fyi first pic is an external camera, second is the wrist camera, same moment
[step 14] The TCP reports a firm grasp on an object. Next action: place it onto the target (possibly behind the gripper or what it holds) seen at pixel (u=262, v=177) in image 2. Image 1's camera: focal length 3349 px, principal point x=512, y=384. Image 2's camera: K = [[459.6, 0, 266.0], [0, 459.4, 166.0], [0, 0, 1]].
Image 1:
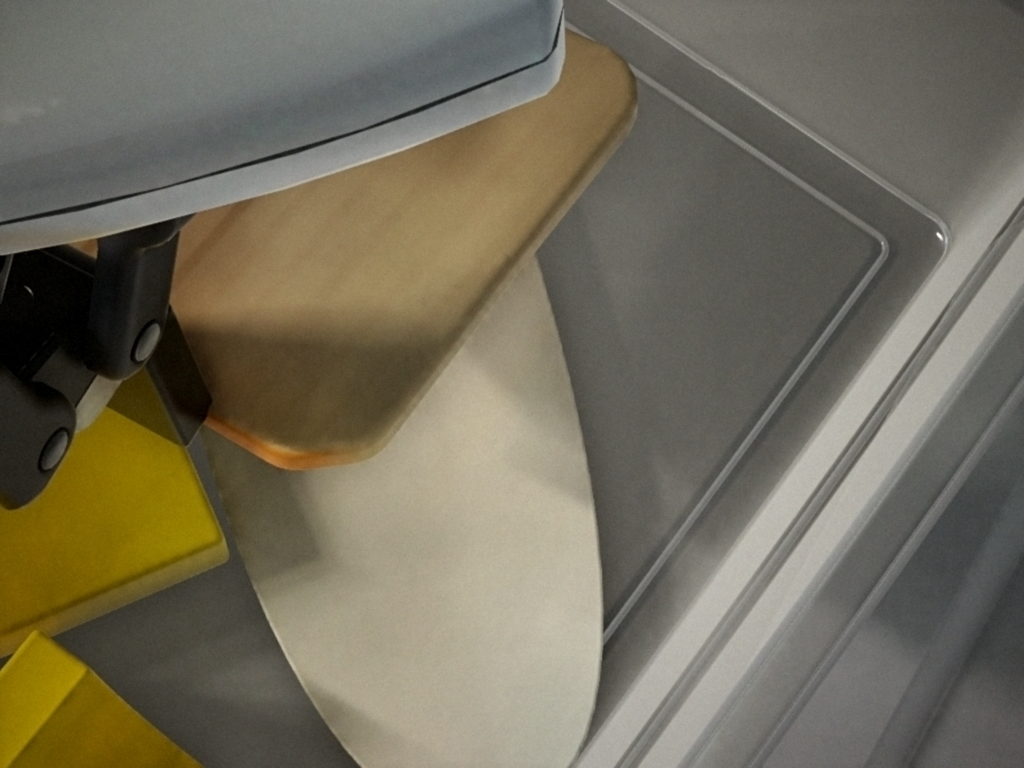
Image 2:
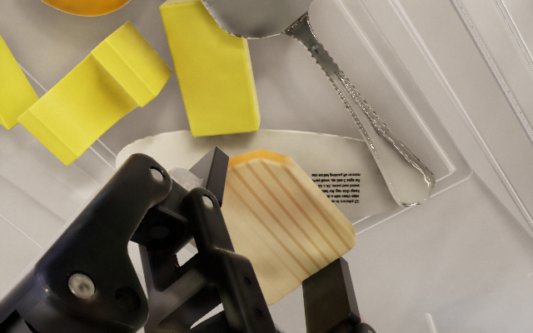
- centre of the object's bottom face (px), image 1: x=318, y=186
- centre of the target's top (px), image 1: x=357, y=302
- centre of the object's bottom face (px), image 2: x=263, y=222
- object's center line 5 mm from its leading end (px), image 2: x=263, y=230
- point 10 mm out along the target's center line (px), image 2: x=260, y=188
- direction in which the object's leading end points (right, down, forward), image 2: [0.07, -0.53, 0.85]
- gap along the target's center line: 0.0401 m
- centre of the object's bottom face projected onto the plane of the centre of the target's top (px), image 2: x=271, y=172
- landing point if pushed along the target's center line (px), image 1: x=331, y=280
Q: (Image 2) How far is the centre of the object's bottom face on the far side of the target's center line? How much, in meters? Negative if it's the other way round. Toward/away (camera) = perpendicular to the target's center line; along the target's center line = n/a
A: -0.0034
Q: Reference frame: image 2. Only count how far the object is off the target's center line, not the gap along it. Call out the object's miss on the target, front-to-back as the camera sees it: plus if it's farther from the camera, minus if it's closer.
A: -3.4 mm
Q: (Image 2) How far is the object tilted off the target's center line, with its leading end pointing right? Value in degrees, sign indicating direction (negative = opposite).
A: -1
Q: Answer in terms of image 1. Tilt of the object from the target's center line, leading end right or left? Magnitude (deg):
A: 0°
